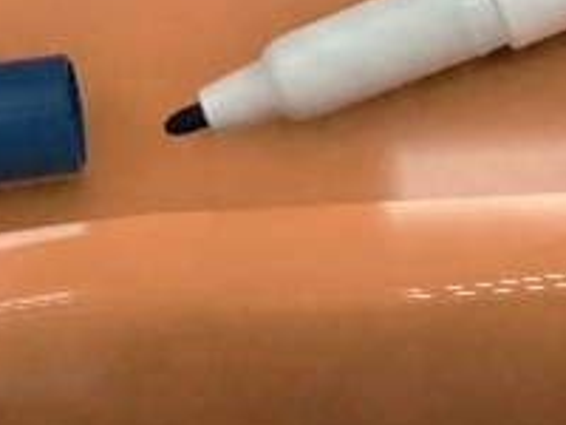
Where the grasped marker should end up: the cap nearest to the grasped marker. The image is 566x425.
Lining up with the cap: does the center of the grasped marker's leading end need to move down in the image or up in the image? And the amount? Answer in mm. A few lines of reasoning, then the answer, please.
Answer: Leading end at [164, 129], cap at [76, 113]
Gap along the axis ≈ 7.3 mm
Pushed straight in, it lands at [85, 140]
Its miss has a component of 27.3 px down in the image
Scale that way ≈ 11.04 px/mm
Offset = 27.3 / 11.04 = 2.5 mm
Answer: 2.5 mm up
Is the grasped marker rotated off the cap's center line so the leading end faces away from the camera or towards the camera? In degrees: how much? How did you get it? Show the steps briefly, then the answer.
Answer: If it were straight, the grasped marker would be seen about 86° from end-on
It's seen about 79° from end-on
Its tail end leans 86 - 79 = 7° towards the camera, so its leading end points away from the camera
Answer: 7° away
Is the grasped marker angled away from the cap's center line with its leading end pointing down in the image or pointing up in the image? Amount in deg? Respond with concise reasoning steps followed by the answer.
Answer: Leading end at [164, 129]
20 mm back along its center line: [365, 50]
If it were straight, that would be at [379, 101]
The difference has a component of 52.8 px up in the image
At about 10.92 px/mm, that's 52.8 / 10.92 = 4.8 mm
Its tail end leans asin(4.8 / 20) = 14° that way, so its leading end points down in the image
Answer: 14° down
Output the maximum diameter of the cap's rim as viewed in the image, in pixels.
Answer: 109
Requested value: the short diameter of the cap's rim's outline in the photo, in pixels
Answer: 12
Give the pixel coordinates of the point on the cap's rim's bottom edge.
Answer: [84, 168]
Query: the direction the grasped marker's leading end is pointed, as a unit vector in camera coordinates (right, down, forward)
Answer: [-0.93, 0.36, 0.08]
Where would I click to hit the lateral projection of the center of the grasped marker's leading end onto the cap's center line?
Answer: [157, 103]
